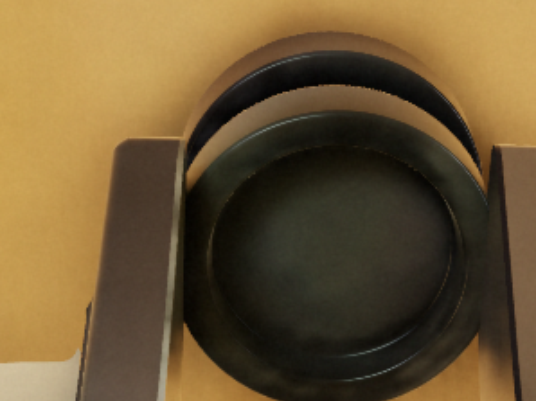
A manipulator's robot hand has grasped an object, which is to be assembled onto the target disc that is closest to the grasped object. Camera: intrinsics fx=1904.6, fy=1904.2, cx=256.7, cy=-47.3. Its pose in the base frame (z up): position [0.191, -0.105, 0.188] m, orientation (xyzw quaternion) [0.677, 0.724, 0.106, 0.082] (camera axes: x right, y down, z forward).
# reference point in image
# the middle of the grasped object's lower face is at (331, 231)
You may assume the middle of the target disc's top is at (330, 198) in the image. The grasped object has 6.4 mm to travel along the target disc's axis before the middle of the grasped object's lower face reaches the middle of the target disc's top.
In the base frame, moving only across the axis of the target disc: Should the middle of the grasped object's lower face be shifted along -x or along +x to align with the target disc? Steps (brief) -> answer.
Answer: Move right ≈ 0.4 mm, along [-0.22, 0.97, 0.00]
Move farther from the camera ≈ -0.8 mm, along [0.97, 0.22, 0.00]
x: 0.4 × -0.22 + -0.8 × 0.97 = -0.9 mm
So: -x
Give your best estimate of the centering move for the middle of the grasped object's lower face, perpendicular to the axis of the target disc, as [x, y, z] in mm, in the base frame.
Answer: [-0.8, 0.2, 0.0]
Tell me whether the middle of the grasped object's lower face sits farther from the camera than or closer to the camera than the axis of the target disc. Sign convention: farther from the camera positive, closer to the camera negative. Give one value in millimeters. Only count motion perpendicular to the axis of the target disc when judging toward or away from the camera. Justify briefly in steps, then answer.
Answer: Leading end at (331, 231), target disc at (330, 198)
Gap along the axis ≈ 6.4 mm
Pushed straight on, it lands at (327, 206)
Its miss has a component of 6.9 px farther from the camera
Scale that way ≈ 9.1 px/mm
Offset = 6.9 / 9.1 = 0.8 mm
So: 0.8
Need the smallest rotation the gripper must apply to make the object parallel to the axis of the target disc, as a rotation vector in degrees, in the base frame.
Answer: [-1, -2, 0]
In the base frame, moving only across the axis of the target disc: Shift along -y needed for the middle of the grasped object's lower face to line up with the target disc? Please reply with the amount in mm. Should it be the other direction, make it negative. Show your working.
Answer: Move right ≈ 0.4 mm, along [-0.22, 0.97, 0.00]
Move farther from the camera ≈ -0.8 mm, along [0.97, 0.22, 0.00]
y: 0.4 × 0.97 + -0.8 × 0.22 = 0.2 mm
So: -0.2
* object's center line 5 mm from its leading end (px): (334, 254)
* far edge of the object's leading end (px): (353, 371)
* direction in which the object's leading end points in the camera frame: [-0.01, -0.30, 0.95]
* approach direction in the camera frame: [-0.02, -0.26, 0.96]
